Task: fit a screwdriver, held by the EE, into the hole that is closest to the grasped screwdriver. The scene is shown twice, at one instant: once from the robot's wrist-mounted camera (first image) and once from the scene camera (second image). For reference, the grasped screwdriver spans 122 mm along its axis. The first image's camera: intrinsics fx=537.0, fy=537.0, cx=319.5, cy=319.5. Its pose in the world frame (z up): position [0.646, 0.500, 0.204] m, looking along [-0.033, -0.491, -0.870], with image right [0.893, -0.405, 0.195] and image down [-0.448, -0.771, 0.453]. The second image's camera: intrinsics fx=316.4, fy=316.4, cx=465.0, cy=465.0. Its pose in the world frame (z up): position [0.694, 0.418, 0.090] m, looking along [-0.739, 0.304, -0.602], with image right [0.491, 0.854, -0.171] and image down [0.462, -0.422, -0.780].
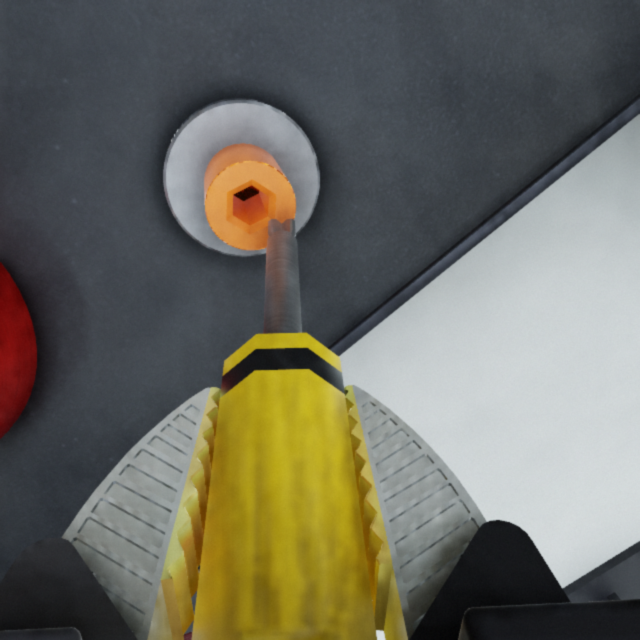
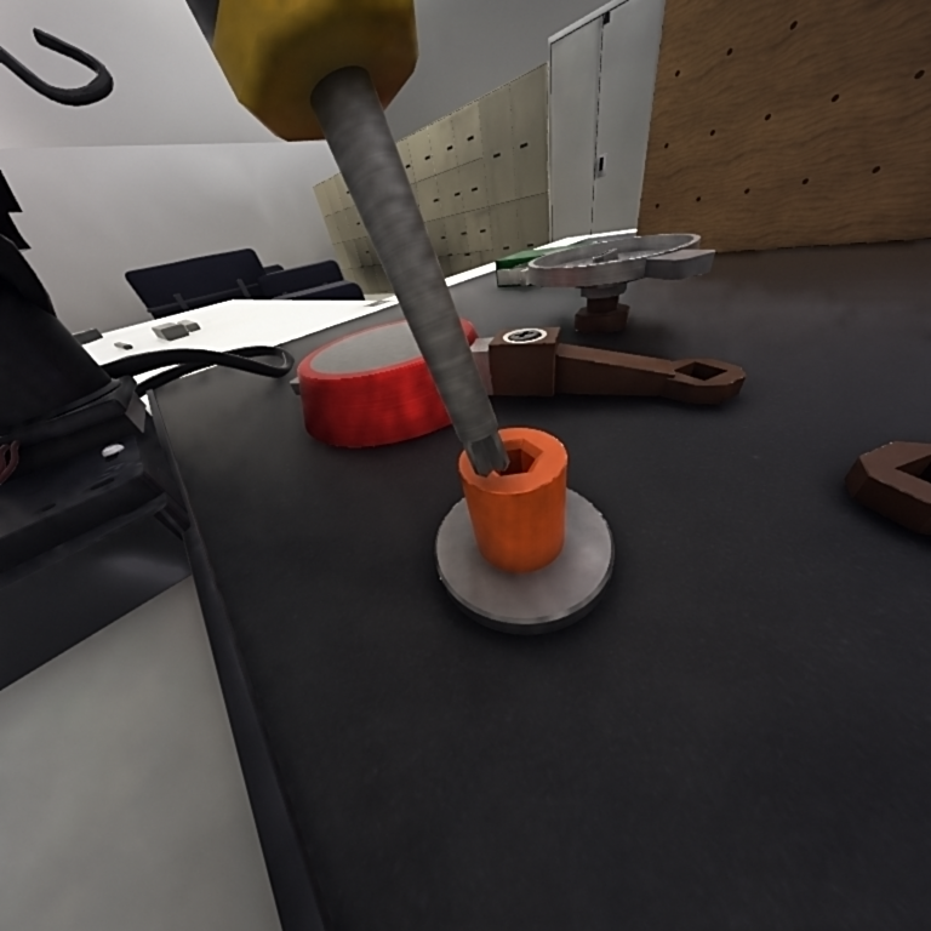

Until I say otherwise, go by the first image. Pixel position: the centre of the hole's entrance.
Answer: [251, 207]

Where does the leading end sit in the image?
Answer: [281, 227]

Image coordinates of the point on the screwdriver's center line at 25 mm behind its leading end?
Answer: [282, 272]

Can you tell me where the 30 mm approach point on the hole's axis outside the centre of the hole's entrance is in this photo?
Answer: [261, 238]

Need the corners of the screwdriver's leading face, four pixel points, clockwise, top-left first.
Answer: [269, 216], [293, 216], [294, 237], [270, 238]

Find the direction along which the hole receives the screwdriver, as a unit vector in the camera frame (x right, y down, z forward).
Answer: [-0.19, -0.45, 0.87]

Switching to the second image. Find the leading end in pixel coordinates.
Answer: [493, 467]

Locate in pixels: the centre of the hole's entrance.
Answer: [510, 456]

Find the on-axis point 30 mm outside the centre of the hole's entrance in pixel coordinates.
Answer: [498, 338]

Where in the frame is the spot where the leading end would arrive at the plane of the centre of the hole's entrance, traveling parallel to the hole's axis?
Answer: [495, 481]

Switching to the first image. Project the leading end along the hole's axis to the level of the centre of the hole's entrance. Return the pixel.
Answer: [280, 223]

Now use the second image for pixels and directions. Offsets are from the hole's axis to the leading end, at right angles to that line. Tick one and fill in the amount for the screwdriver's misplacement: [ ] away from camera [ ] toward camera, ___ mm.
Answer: Toward camera, 9 mm

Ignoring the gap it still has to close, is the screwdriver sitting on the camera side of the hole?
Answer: Yes

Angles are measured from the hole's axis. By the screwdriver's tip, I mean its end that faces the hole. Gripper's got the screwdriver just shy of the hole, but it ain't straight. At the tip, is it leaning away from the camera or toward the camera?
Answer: Toward

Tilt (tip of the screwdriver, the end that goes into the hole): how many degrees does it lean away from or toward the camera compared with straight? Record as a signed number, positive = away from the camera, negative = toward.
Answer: -6.5°

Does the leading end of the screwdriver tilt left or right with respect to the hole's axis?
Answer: right

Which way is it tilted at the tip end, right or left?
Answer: right

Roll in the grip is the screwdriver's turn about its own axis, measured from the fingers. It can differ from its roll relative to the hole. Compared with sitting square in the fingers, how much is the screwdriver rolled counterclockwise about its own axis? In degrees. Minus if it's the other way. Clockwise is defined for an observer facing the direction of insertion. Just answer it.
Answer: 0.5

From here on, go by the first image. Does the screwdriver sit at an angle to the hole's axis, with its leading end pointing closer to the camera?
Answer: yes

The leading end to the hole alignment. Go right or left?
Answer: left

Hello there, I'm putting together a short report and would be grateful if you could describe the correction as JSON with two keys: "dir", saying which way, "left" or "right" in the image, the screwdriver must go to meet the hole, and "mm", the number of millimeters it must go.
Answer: {"dir": "left", "mm": 7}
